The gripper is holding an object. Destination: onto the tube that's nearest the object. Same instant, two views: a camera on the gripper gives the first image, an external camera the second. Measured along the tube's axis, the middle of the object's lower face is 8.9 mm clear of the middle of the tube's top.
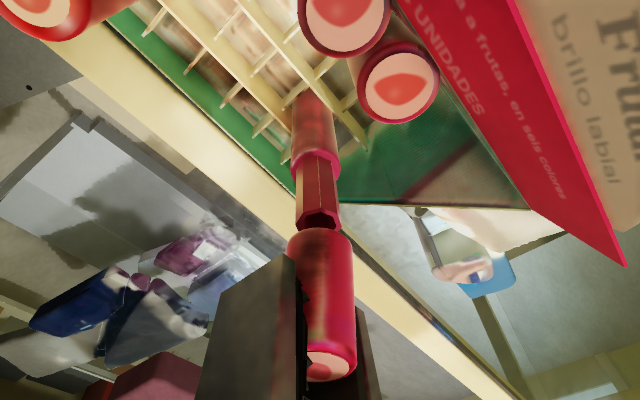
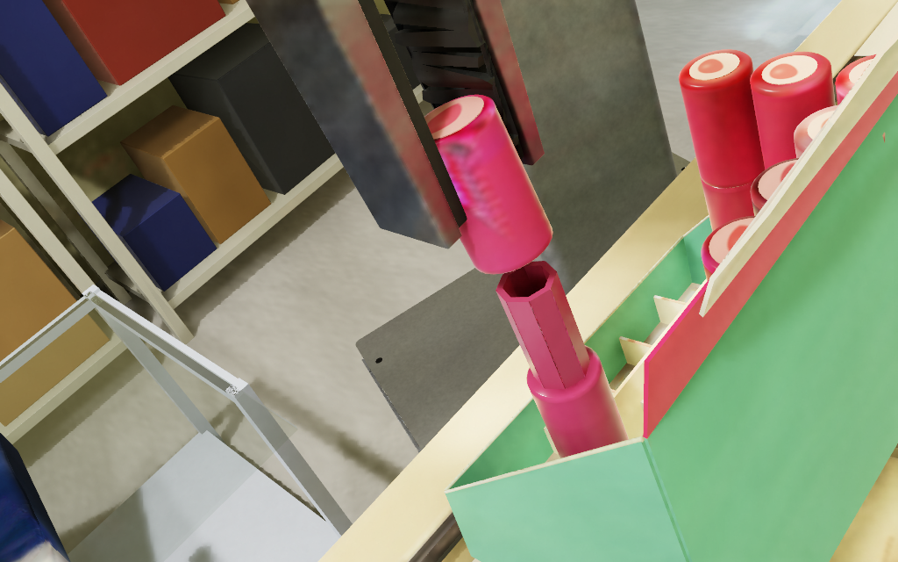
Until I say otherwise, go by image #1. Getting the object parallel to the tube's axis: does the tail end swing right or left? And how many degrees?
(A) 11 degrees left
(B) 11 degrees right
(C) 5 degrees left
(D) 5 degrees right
D
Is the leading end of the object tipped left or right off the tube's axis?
right
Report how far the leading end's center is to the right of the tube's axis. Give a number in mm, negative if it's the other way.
0
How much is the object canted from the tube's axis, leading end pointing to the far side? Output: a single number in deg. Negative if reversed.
-4
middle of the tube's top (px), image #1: (318, 225)
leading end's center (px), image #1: (319, 248)
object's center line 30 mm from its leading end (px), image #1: (314, 366)
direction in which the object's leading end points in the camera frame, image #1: [0.03, -0.68, 0.73]
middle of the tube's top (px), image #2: (525, 281)
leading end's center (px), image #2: (513, 247)
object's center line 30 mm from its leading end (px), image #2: (448, 118)
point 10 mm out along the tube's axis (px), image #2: (510, 244)
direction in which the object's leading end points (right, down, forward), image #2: [0.42, 0.75, 0.52]
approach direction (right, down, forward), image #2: [0.35, 0.73, 0.59]
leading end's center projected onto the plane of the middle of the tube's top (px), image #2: (526, 280)
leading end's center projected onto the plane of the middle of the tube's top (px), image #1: (318, 225)
